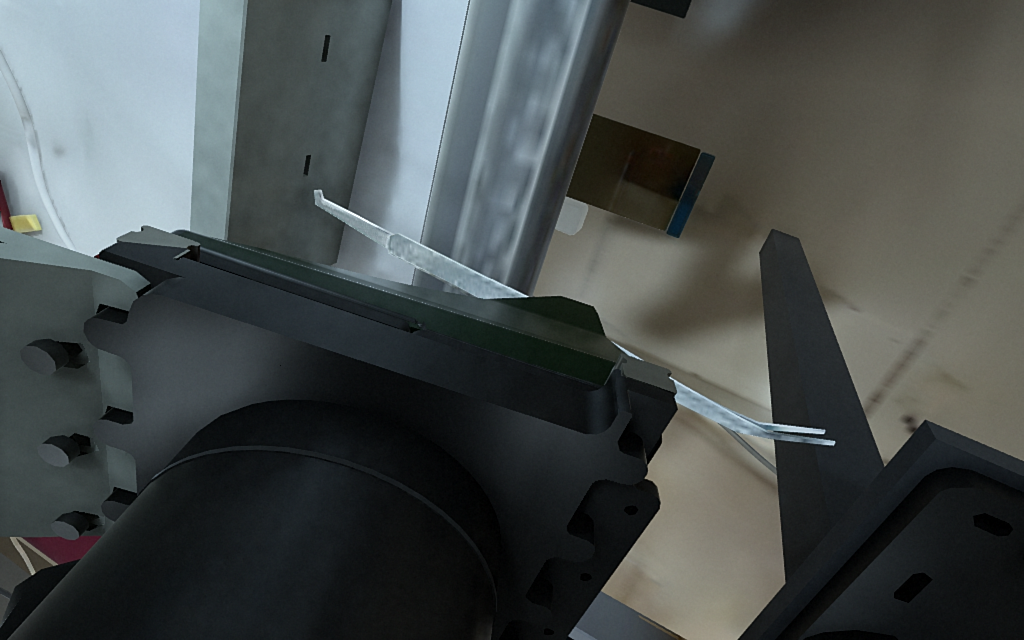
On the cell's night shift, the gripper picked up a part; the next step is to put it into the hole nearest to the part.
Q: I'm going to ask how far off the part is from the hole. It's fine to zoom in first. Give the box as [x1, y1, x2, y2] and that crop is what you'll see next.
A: [280, 130, 390, 240]
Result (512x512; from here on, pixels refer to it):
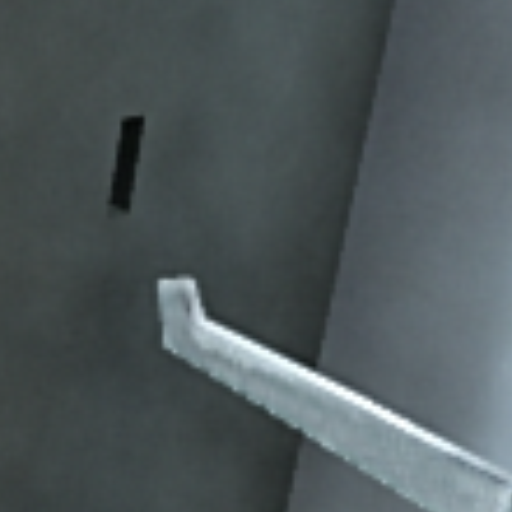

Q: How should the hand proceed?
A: Move the part 8.3 mm toward the top of the picture and 8.6 mm to the near side. Then guide it straight in.
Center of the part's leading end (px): (158, 304)
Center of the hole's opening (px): (125, 167)
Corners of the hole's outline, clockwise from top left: (122, 118), (145, 114), (129, 214), (106, 218)
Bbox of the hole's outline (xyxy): [106, 114, 145, 218]
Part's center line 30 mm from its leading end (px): (463, 463)
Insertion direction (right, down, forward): [-0.85, -0.49, 0.18]
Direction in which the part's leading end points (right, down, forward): [-0.87, -0.46, 0.17]
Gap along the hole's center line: 2.3 mm
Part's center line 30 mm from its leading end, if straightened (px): (456, 473)
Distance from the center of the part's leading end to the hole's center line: 11.9 mm
